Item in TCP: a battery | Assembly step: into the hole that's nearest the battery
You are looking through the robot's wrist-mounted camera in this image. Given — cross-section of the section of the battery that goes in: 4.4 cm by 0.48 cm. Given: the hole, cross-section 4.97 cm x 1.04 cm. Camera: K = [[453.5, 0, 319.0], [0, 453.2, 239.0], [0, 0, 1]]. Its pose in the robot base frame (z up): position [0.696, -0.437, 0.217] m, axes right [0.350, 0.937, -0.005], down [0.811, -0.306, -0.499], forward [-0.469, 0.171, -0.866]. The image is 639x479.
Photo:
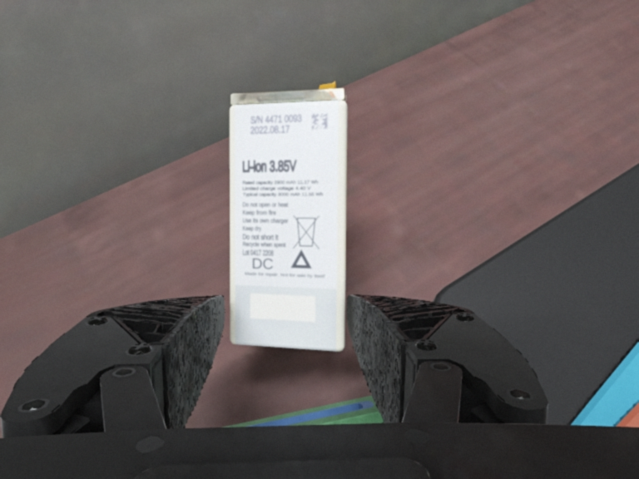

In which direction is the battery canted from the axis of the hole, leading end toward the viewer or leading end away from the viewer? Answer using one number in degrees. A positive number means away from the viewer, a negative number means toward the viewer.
12
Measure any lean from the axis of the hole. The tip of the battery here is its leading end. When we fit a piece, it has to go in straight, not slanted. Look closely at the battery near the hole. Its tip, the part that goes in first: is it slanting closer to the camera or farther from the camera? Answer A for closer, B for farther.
B
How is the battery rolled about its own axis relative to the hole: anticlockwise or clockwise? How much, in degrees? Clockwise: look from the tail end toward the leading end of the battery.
clockwise, 17°
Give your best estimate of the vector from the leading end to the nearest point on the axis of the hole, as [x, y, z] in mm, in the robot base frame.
[-2.0, -0.1, -4.9]
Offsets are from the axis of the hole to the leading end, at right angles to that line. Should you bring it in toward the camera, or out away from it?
Out away from it
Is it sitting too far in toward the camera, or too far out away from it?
Too far in toward the camera
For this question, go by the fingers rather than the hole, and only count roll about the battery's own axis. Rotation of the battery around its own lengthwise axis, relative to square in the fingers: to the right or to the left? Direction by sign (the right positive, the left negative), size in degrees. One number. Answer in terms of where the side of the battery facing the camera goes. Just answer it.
-16
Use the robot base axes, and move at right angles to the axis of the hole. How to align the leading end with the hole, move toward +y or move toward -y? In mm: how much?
0 mm
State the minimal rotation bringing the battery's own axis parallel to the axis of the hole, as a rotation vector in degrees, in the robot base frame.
[2, -12, 10]
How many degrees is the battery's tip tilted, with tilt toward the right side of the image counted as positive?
-10°
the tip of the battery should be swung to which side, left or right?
right
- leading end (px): x=286, y=347
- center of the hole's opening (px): x=298, y=419
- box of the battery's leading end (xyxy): [228, 341, 345, 353]
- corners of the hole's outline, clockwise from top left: x=233, y=429, x=360, y=402, x=364, y=408, x=230, y=437
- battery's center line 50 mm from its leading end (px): x=286, y=213
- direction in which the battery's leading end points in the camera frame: [-0.01, 1.00, 0.05]
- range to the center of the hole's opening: 18.4 cm
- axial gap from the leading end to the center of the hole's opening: 27 mm
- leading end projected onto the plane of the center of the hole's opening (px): x=299, y=422
